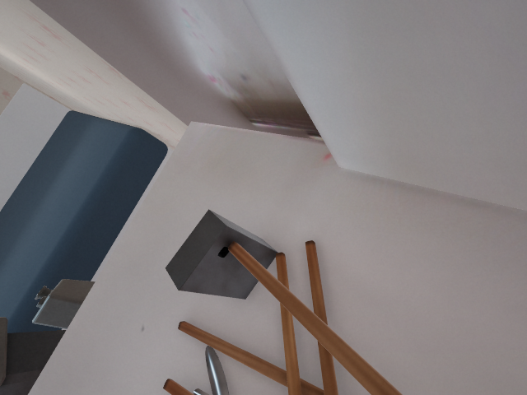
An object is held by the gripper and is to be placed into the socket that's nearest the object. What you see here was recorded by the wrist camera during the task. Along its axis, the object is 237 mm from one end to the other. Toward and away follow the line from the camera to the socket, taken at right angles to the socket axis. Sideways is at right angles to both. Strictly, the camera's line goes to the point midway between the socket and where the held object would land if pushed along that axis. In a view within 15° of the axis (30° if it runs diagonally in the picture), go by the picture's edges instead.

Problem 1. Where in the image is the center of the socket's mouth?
(224, 252)
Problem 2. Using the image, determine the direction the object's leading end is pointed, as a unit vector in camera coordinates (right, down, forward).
[-0.63, -0.37, 0.69]
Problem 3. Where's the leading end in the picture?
(232, 246)
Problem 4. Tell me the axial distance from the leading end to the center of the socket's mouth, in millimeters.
1.2
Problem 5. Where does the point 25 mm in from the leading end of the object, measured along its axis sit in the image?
(253, 266)
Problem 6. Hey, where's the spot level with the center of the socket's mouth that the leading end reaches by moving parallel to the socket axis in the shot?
(231, 245)
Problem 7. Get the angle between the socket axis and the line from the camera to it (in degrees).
51
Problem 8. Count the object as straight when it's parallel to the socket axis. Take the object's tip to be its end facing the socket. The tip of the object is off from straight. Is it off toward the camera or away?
away
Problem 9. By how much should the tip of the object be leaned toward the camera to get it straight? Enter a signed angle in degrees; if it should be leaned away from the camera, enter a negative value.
4°
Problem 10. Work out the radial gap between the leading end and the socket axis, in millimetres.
7.3
